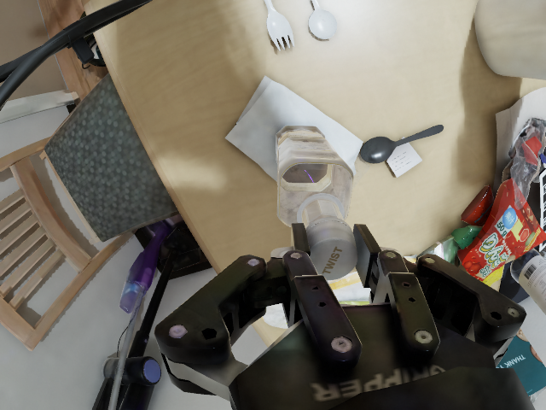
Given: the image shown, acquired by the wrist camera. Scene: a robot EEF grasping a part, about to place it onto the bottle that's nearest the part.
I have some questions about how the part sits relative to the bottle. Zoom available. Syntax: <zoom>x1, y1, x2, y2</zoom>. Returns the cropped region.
<zoom>270, 190, 370, 290</zoom>
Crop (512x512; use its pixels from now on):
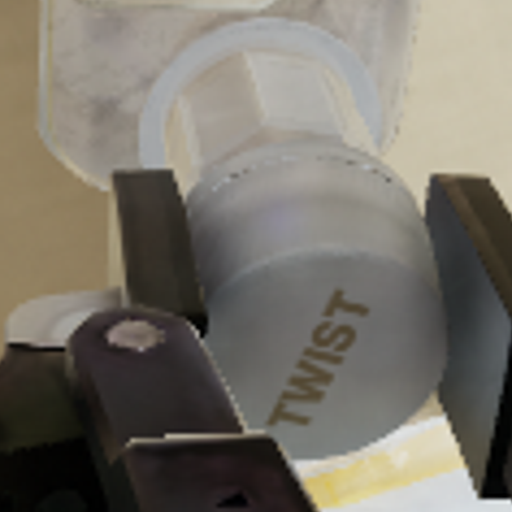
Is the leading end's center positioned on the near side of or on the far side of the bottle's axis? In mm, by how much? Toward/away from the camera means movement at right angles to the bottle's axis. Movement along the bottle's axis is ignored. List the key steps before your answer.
Leading end at [294, 255], bottle at [283, 212]
Gap along the axis ≈ 2.2 mm
Pushed straight on, it lands at [291, 246]
Its miss has a component of 34.2 px to the far side
Scale that way ≈ 6.95 px/mm
Offset = 34.2 / 6.95 = 4.9 mm
Answer: far side, 4.9 mm
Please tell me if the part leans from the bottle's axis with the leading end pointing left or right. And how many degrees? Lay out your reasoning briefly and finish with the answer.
Leading end at [294, 255]
20 mm back along its center line: [318, 356]
If it were straight, that would be at [321, 354]
The difference has a component of 3.9 px left
At about 9.2 px/mm, that's 3.9 / 9.2 = 0.4 mm
Its rear end leans asin(0.4 / 20) = 1° that way, so its leading end points right
Answer: right, 1°
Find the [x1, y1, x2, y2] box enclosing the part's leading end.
[161, 139, 423, 361]
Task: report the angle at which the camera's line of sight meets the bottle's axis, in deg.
32°
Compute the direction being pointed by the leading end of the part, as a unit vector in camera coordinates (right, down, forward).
[0.03, -0.44, 0.90]
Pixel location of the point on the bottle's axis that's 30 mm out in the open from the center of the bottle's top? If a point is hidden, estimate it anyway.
[325, 362]
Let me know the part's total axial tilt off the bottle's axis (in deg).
1°
